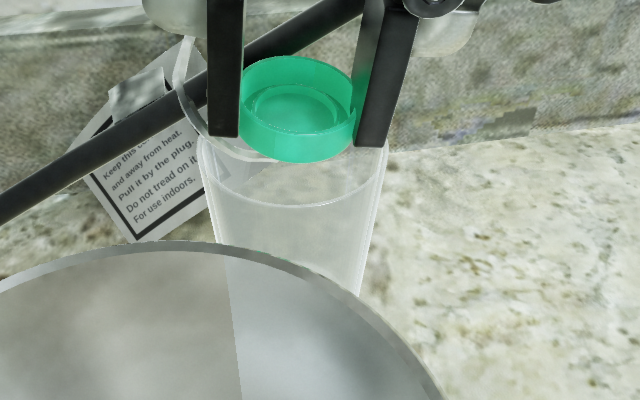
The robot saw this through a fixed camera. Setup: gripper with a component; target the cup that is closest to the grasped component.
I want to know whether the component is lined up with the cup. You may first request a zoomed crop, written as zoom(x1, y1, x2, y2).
zoom(100, 0, 470, 370)
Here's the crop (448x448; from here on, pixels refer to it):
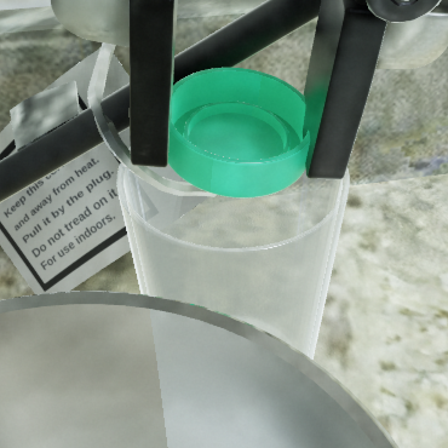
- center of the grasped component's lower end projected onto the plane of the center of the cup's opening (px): (235, 202)
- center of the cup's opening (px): (234, 171)

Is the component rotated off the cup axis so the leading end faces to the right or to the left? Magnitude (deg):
left, 6°

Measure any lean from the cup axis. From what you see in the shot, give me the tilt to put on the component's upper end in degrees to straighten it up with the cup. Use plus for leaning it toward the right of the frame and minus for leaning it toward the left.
-6°
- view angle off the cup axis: 52°

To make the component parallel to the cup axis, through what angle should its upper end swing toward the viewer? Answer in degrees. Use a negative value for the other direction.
-4
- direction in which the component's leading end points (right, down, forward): [-0.13, 0.67, 0.73]

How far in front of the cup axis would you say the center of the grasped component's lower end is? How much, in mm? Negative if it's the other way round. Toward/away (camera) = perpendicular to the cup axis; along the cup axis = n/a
10.8

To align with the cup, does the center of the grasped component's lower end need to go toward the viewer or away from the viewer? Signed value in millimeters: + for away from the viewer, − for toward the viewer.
10.8
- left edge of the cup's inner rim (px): (123, 171)
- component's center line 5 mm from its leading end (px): (238, 129)
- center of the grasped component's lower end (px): (235, 148)
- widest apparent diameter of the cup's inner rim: 220 px
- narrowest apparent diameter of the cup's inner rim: 136 px

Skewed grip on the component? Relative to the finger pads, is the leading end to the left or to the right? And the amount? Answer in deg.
0°
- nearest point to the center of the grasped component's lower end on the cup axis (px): (233, 118)
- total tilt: 7°
